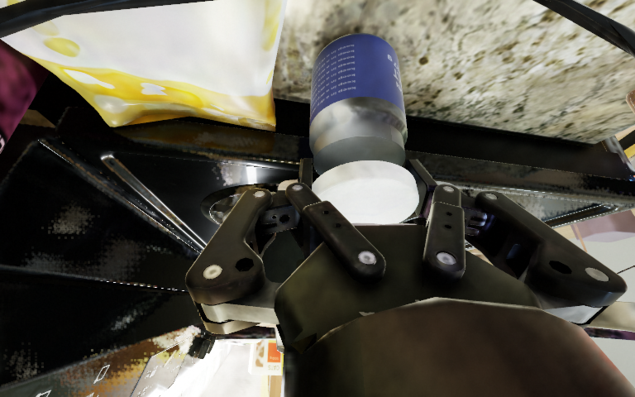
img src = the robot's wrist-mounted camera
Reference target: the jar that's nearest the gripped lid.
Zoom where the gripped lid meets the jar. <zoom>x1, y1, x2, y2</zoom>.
<zoom>280, 110, 460, 290</zoom>
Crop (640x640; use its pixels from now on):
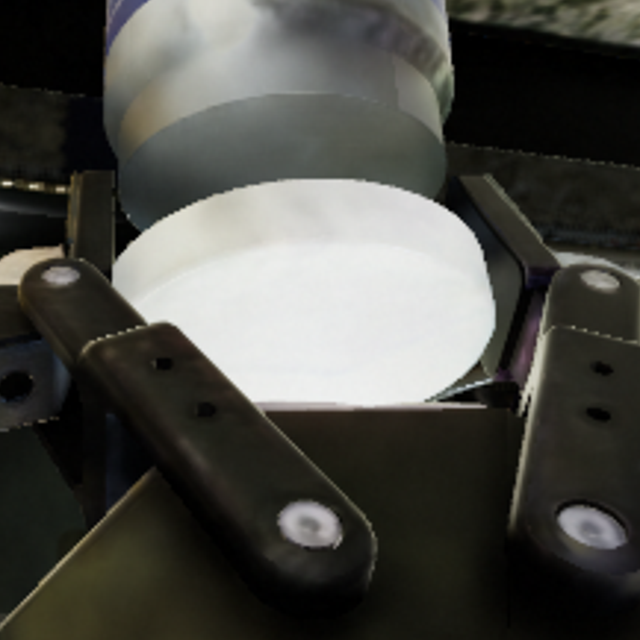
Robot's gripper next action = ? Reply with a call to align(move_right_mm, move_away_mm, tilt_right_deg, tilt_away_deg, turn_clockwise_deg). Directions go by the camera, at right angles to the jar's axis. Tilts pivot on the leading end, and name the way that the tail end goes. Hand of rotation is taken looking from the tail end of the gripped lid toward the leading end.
align(-0.5, -4.5, -3, 9, 0)
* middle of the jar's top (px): (278, 195)
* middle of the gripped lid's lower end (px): (288, 302)
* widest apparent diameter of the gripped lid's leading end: 382 px
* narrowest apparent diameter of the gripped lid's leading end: 208 px
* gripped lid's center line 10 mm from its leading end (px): (294, 350)
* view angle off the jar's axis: 59.6°
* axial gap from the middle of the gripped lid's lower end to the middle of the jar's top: 19.4 mm
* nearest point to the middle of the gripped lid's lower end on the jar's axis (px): (284, 292)
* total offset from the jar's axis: 4.5 mm
